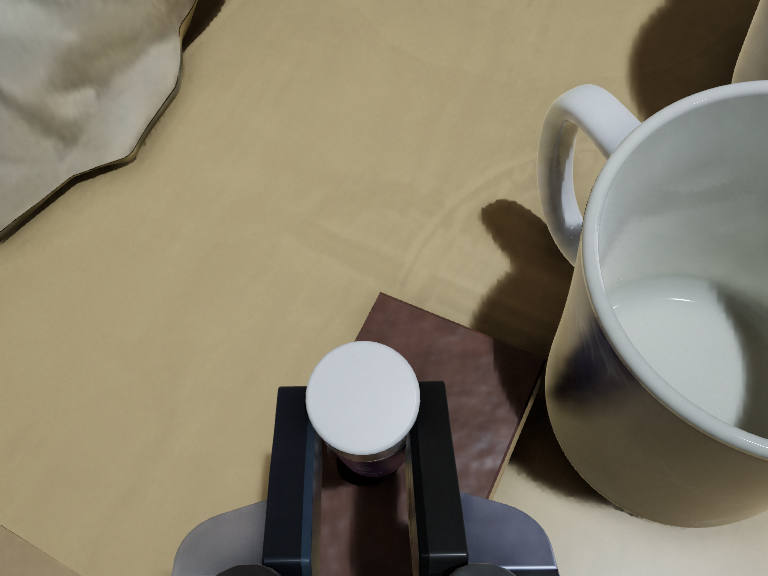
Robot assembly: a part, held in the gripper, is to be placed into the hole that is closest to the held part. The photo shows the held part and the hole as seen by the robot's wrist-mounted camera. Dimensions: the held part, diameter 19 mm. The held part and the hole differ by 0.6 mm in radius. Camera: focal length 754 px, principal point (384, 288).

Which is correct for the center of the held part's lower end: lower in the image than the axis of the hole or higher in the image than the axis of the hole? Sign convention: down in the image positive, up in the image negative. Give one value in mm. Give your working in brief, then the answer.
Bottom at (374, 437), hole at (366, 446)
Gap along the axis ≈ 5.4 mm
Pushed straight in, it lands at (376, 442)
Its miss has a component of 3.0 px up in the image
Scale that way ≈ 3.92 px/mm
Offset = 3.0 / 3.92 = 0.8 mm
Answer: -0.8
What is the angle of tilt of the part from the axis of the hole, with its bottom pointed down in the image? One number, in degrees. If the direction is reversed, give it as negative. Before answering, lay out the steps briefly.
Bottom at (374, 437)
50 mm back along its center line: (366, 410)
If it were straight, that would be at (344, 376)
The difference has a component of 34.1 px down in the image
At about 5.21 px/mm, that's 34.1 / 5.21 = 6.5 mm
Its top leans asin(6.5 / 50) = 7° that way, so its bottom points up in the image
Answer: -7
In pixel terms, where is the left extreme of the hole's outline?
(327, 446)
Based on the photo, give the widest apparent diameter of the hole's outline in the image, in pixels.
80 px
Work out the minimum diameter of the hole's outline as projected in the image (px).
77 px
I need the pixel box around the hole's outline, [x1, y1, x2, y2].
[327, 407, 405, 486]
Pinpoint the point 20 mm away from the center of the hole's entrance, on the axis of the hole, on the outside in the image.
(355, 426)
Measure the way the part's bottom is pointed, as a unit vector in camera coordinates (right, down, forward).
[0.02, 0.29, 0.96]
